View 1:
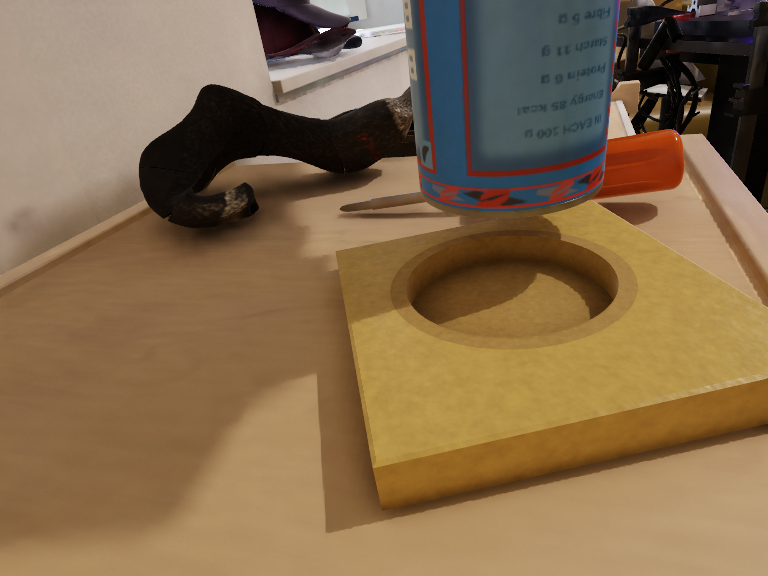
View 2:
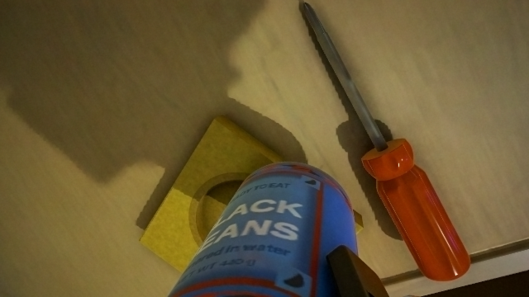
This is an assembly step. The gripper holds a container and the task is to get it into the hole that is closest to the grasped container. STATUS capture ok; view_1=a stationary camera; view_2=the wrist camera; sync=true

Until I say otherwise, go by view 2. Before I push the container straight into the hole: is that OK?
No. Move the container 27 mm left and 36 mm to the far side. Then slide it straight in.

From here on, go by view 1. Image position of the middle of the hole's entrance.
[506, 278]

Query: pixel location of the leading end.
[507, 184]

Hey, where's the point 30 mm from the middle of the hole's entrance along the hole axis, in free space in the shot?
[504, 200]

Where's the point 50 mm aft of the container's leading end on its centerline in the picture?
[507, 54]

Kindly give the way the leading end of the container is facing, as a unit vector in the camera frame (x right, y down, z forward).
[0.13, 0.86, 0.50]

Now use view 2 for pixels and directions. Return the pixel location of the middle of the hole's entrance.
[243, 227]

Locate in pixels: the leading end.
[291, 216]

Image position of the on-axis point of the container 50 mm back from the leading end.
[277, 273]

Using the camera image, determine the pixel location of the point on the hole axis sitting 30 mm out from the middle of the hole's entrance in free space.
[230, 252]

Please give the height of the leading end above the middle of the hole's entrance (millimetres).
20 mm

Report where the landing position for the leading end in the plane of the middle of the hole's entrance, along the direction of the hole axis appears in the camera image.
[295, 201]

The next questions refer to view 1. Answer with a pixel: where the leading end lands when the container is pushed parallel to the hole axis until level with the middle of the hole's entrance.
[509, 228]

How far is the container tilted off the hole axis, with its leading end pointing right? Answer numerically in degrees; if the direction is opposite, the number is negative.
-1

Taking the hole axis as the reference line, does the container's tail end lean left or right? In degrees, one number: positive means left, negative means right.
-1

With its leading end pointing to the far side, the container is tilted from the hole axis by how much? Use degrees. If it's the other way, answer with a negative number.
+1
